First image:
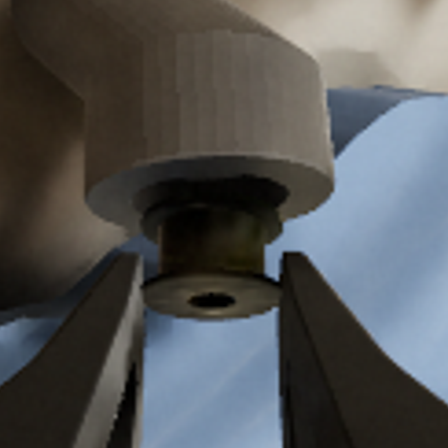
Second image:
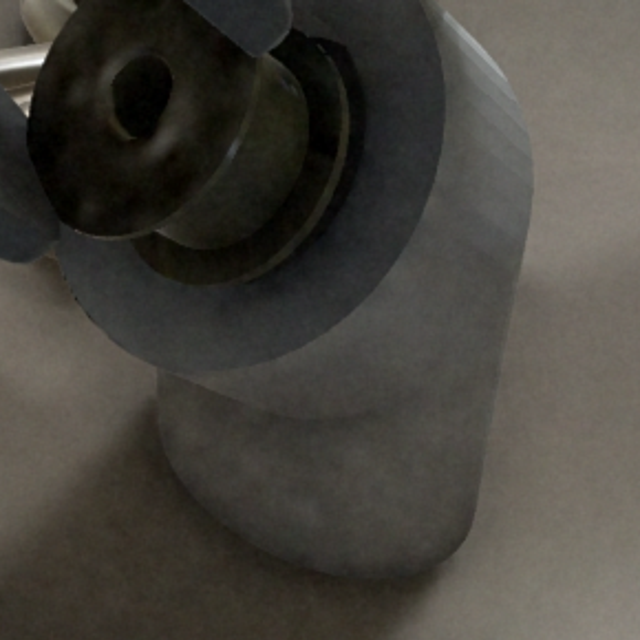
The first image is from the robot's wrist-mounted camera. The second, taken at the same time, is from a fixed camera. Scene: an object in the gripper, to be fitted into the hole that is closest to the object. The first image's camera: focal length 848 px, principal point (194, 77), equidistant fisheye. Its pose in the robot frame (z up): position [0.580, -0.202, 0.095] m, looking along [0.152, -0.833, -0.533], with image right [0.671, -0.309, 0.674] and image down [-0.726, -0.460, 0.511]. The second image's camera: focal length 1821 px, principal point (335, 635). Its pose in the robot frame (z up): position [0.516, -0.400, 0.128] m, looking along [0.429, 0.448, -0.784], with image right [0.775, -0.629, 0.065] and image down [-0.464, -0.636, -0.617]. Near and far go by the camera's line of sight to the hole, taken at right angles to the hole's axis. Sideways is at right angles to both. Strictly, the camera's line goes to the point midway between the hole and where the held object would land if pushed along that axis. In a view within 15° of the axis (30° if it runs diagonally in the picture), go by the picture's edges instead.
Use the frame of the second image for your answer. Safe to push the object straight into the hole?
Not yet. Tilt the object's back end 8.0° toward the camera, pivoting on its leading end. Move the object 1 mm up in the image and 2 mm away from the camera. Then slide it straight in.
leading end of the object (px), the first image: (212, 222)
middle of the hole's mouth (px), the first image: (210, 200)
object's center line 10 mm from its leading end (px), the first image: (211, 289)
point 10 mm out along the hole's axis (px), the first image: (213, 269)
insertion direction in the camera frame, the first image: [-0.04, -0.90, 0.44]
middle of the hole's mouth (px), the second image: (233, 144)
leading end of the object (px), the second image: (233, 157)
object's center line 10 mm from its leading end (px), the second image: (149, 103)
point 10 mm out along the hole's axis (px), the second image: (164, 98)
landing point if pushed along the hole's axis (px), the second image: (250, 168)
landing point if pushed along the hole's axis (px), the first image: (211, 205)
